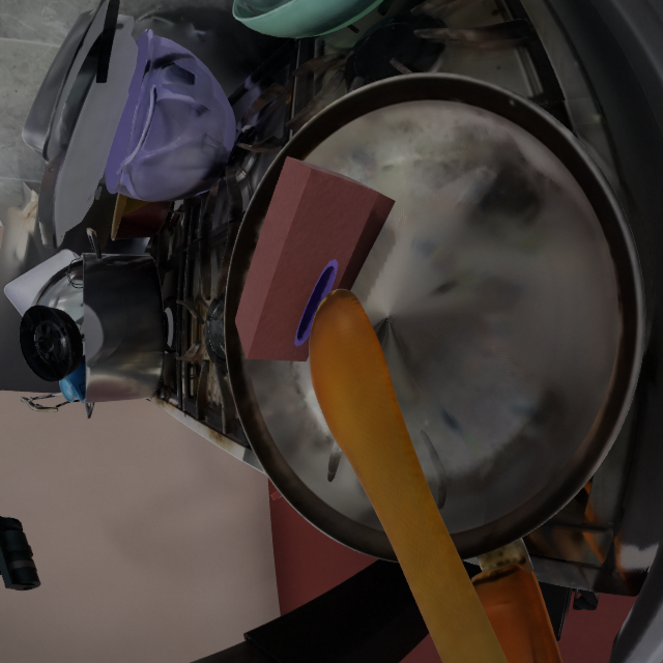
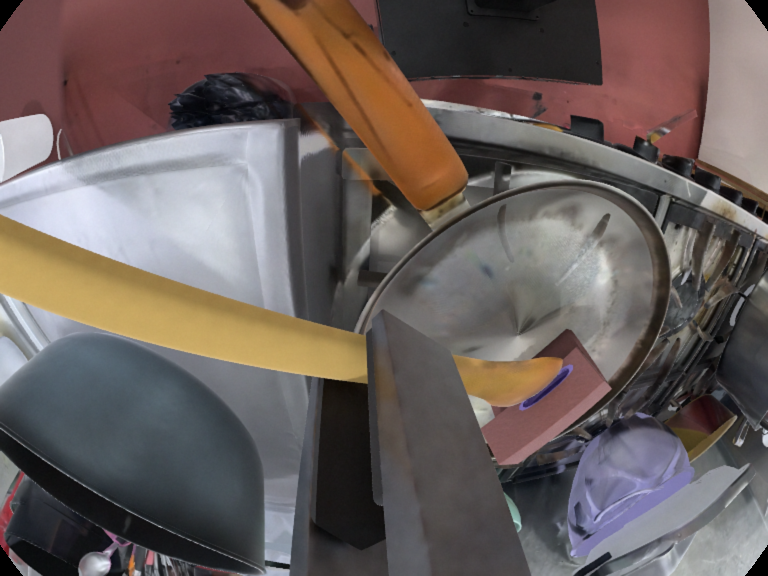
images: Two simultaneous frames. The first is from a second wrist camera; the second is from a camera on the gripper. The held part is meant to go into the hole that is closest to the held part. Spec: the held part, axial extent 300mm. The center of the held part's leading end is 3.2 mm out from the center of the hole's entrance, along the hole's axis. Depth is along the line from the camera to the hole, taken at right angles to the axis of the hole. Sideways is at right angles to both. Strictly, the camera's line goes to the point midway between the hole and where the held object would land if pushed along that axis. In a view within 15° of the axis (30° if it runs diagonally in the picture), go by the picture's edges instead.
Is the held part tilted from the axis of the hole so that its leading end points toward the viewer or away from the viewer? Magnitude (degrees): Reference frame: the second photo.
8 degrees away
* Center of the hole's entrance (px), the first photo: (315, 305)
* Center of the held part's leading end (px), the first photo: (318, 312)
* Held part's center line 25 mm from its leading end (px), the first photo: (331, 342)
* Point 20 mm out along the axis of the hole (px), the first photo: (331, 330)
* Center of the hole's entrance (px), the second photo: (545, 388)
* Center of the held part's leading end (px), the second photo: (545, 384)
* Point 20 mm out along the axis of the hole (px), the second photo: (535, 383)
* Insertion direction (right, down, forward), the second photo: [0.72, 0.41, 0.55]
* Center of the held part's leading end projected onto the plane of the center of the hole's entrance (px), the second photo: (546, 385)
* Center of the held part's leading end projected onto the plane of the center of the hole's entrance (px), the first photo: (316, 308)
